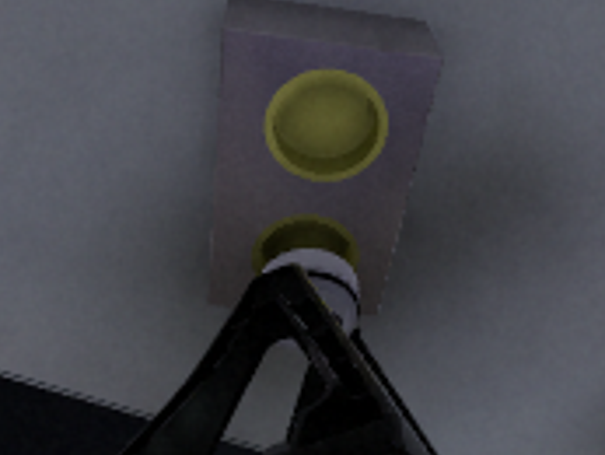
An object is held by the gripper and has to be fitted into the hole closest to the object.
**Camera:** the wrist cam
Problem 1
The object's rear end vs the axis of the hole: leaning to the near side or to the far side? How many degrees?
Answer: Far side, 1°
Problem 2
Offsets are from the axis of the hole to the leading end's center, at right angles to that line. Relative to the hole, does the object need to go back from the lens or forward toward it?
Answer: Back from the lens, 6 mm.
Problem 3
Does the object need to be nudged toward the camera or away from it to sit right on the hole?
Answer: Away from it
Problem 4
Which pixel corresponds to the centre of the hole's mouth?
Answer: [305, 258]
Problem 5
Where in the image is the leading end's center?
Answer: [308, 286]
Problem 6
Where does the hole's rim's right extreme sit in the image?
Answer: [351, 256]
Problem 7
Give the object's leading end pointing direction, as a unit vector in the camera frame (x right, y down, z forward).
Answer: [-0.06, -0.61, 0.79]
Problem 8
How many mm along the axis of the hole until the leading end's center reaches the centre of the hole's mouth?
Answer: 20 mm
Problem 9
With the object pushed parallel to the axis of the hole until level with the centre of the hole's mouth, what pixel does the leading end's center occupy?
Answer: [305, 242]
